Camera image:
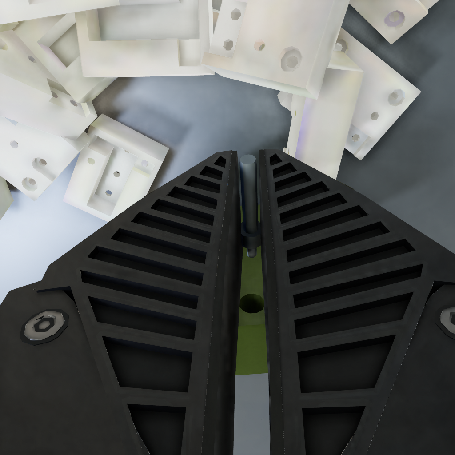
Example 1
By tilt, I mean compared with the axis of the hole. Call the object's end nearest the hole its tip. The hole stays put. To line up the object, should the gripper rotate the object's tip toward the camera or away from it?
Rotate the tip 9° toward the camera.
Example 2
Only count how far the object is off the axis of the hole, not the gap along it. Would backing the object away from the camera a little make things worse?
No
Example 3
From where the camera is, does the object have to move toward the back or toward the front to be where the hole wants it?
back
